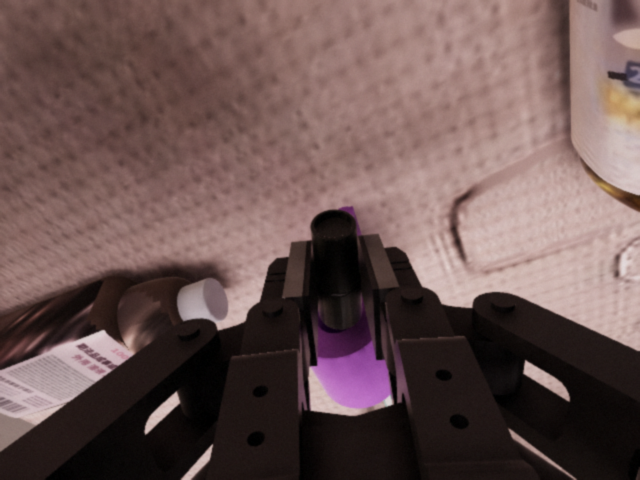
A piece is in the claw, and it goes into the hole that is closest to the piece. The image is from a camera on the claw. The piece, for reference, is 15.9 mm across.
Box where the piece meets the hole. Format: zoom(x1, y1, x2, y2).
zoom(250, 190, 430, 370)
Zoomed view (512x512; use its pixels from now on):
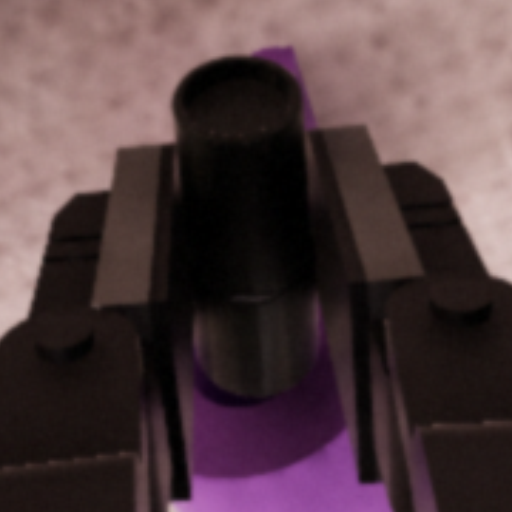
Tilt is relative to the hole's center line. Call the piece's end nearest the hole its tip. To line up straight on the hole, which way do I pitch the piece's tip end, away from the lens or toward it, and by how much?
Toward the lens, 5°
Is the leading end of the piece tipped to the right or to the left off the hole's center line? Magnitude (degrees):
11° left
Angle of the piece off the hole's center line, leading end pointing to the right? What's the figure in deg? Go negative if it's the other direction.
-11
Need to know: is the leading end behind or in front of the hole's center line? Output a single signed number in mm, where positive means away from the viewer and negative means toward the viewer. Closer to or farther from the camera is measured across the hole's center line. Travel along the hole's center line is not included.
-3.8
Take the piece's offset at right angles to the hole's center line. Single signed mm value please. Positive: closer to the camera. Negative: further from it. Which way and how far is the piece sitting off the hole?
3.8
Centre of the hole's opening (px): (247, 354)
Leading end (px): (257, 345)
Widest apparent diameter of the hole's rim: 123 px
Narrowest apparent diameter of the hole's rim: 97 px
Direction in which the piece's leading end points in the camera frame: [0.08, 0.71, 0.70]
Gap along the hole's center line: 5.6 mm
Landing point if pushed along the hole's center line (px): (268, 369)
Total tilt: 12°
